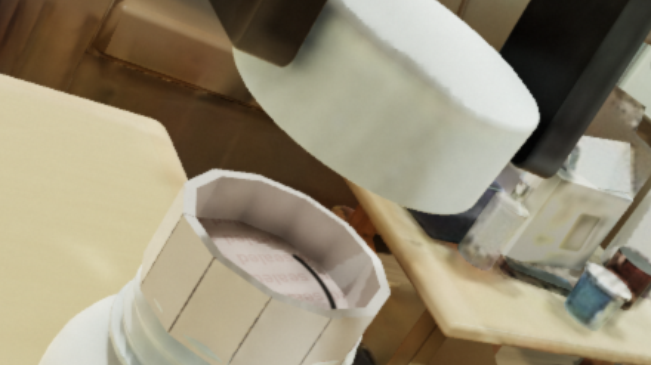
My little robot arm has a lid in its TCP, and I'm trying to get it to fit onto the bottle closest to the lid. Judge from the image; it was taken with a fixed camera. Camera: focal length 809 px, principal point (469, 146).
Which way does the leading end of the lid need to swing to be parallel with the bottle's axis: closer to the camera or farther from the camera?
Closer
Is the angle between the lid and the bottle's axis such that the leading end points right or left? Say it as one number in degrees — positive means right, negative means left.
-3
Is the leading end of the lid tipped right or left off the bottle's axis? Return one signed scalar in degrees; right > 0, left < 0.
-3
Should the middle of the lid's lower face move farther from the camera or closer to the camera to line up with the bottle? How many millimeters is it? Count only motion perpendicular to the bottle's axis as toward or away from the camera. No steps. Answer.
2.3 mm farther
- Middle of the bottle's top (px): (291, 239)
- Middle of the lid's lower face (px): (362, 115)
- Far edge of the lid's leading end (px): (387, 77)
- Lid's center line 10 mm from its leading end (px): (398, 65)
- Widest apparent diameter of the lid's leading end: 291 px
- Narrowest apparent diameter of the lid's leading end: 108 px
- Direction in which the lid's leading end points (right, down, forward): [-0.59, 0.74, 0.32]
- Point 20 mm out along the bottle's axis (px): (353, 142)
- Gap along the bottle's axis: 25.4 mm
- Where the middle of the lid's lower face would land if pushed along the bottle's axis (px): (281, 241)
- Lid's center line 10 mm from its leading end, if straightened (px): (396, 61)
